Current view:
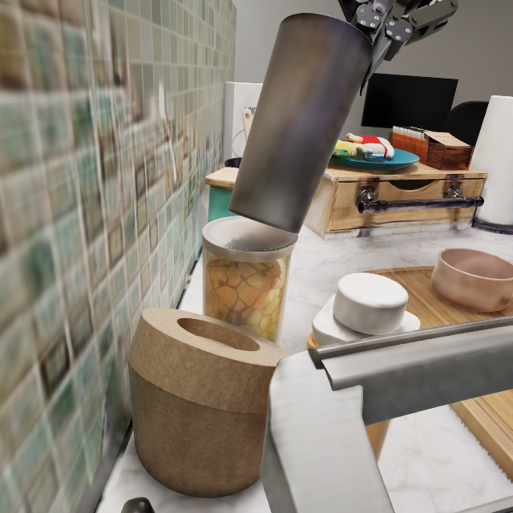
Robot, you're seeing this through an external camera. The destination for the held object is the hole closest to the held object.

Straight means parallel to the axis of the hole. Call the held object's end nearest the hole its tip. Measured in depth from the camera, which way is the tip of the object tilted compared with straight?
Away from the camera
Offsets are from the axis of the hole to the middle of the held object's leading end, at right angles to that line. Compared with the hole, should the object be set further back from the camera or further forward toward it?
Further forward
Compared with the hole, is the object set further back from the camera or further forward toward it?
Further back
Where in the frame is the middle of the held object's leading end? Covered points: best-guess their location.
(262, 223)
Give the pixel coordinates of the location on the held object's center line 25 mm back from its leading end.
(271, 197)
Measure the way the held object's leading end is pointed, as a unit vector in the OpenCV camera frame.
[-0.32, 0.94, 0.08]
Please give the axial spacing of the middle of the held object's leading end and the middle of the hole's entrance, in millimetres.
104
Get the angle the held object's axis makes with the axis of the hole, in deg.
5
